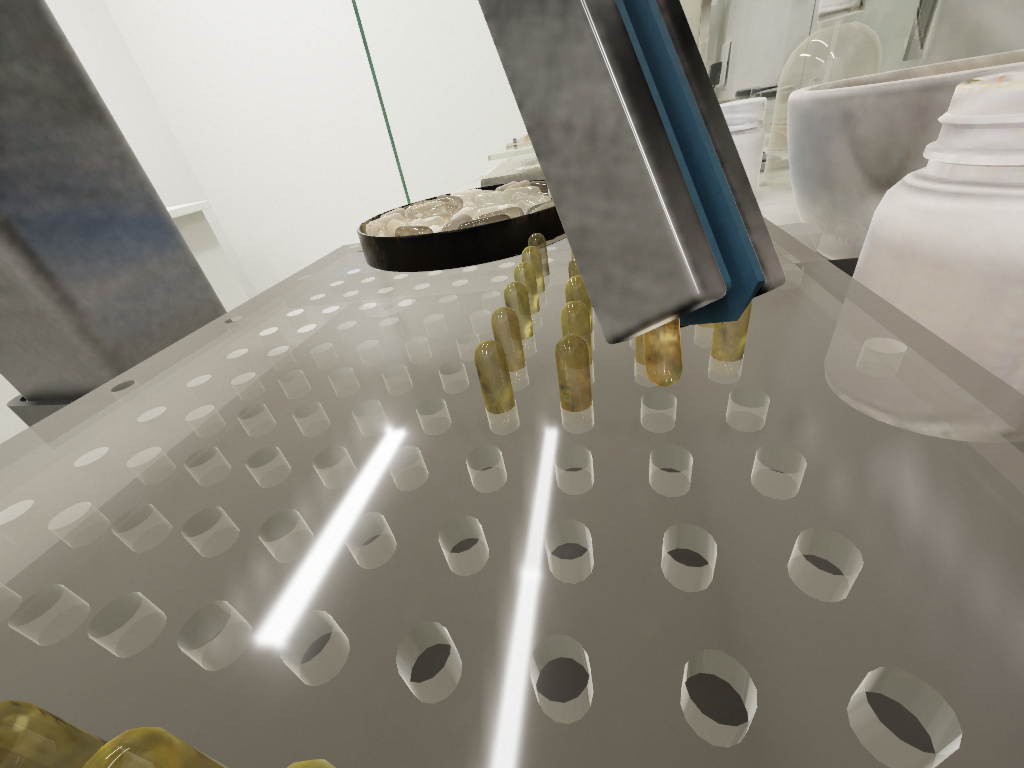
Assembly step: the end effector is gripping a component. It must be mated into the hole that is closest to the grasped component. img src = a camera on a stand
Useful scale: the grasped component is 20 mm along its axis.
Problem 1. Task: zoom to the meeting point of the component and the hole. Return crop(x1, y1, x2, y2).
crop(580, 290, 720, 430)
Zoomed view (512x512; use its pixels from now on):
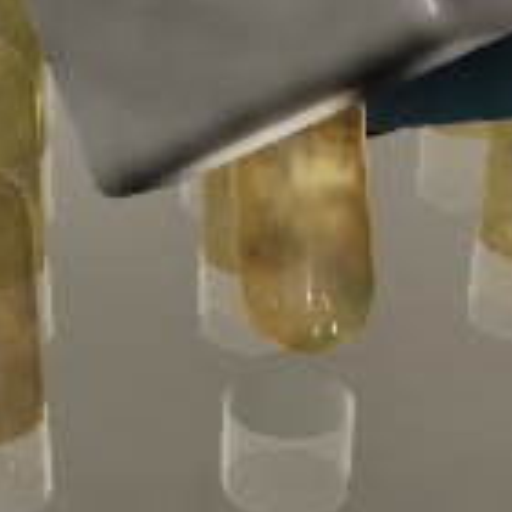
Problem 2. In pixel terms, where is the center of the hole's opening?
[288, 401]
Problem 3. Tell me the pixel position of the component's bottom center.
[312, 354]
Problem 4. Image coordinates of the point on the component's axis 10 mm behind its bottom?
[296, 150]
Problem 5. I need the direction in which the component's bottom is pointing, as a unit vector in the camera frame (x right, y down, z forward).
[0.14, 0.98, 0.17]
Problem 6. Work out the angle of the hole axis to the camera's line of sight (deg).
54
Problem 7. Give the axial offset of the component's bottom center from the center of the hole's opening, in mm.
4
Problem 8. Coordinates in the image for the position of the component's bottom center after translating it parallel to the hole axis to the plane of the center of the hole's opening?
[308, 418]
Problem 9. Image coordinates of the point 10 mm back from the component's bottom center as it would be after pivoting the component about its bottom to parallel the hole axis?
[322, 172]
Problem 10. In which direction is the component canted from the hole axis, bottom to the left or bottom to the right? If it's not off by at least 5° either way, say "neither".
Right
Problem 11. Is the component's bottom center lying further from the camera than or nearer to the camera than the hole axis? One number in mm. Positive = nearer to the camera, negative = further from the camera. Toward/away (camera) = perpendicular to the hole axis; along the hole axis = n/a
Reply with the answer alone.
1
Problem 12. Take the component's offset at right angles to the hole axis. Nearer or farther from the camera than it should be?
nearer
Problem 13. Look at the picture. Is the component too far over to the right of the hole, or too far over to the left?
right
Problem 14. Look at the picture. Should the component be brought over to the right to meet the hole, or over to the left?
left
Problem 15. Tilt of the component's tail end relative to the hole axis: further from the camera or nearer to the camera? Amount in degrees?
22° further
